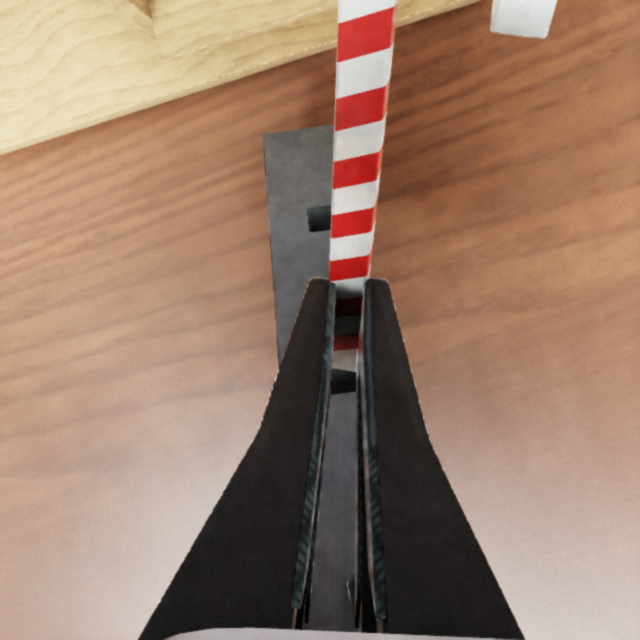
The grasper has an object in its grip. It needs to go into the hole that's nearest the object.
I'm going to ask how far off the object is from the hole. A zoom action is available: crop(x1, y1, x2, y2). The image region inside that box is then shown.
crop(250, 220, 520, 490)
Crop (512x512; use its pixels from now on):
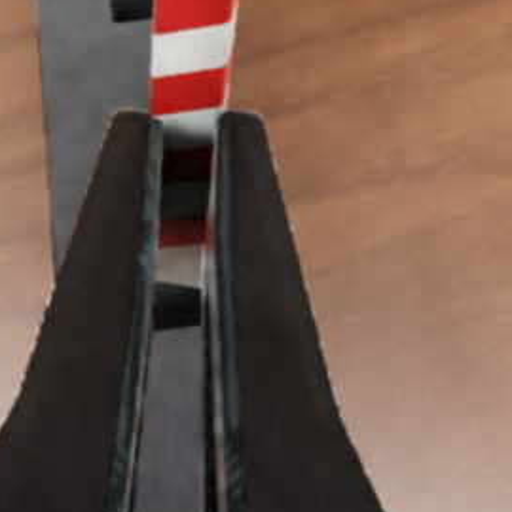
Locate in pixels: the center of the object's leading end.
[178, 261]
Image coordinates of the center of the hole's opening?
[178, 295]
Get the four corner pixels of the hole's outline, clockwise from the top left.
[138, 269], [211, 260], [220, 323], [145, 332]
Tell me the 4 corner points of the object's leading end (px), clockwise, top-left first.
[154, 231], [213, 241], [203, 291], [143, 281]
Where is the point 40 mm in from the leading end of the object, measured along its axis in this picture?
[196, 7]
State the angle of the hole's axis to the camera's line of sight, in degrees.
30°
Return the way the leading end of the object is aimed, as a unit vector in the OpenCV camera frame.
[-0.01, 0.59, 0.81]
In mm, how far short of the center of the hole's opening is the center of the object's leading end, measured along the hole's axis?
23.9 mm
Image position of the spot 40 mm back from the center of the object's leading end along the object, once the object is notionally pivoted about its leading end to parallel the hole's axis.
[150, 16]
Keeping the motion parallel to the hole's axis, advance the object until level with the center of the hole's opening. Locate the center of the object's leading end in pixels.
[190, 363]
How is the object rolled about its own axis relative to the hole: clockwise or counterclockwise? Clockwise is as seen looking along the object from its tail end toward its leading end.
clockwise
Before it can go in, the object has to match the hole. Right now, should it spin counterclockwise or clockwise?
counterclockwise
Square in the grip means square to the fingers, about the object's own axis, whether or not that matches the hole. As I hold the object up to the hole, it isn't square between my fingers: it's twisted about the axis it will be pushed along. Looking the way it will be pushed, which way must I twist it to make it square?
Counterclockwise
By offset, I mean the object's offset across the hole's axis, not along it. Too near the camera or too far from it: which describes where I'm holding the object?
Too near the camera.
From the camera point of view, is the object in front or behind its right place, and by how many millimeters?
In front, 9.7 mm
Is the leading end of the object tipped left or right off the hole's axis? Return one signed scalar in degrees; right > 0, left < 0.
-6
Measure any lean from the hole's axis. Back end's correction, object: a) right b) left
b
